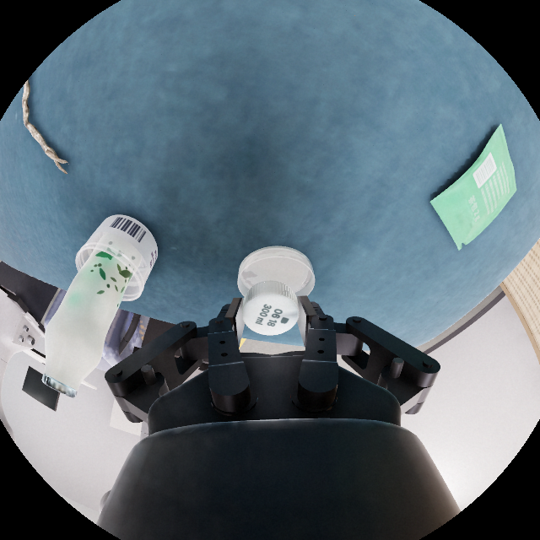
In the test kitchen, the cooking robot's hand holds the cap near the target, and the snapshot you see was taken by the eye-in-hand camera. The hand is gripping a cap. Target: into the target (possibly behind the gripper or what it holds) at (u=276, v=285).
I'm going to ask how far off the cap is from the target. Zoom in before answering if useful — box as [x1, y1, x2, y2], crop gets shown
[170, 180, 350, 360]
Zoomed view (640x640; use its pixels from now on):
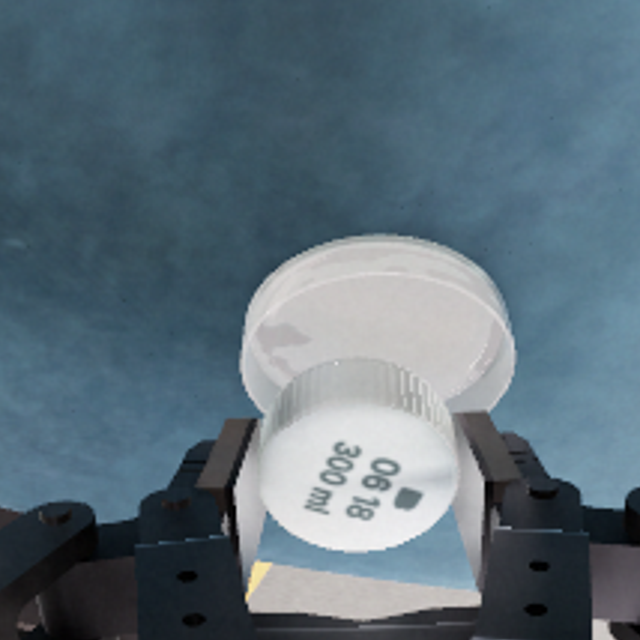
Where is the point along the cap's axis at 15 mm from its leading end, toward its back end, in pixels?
(358, 478)
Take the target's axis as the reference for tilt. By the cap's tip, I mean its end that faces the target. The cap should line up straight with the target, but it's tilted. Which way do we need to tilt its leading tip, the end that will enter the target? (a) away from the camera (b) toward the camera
b
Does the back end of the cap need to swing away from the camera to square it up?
Yes
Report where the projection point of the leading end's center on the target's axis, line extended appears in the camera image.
(380, 414)
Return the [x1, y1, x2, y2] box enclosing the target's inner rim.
[245, 275, 510, 448]
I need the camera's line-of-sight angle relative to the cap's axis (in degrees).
38°
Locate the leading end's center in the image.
(356, 432)
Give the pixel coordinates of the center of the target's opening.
(378, 373)
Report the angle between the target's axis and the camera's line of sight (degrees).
50°
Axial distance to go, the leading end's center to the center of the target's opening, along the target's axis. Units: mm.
11.0 mm
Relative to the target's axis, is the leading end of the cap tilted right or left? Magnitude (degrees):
left, 1°
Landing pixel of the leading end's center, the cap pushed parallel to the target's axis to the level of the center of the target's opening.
(356, 392)
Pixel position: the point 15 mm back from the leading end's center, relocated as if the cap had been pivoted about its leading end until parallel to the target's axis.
(357, 492)
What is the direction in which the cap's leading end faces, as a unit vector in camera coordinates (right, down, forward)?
[-0.02, -0.49, 0.87]
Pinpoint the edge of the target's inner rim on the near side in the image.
(377, 274)
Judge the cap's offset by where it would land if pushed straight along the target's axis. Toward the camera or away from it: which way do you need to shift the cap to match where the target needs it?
Toward
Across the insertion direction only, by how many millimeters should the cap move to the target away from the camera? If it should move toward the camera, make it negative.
-6.3 mm
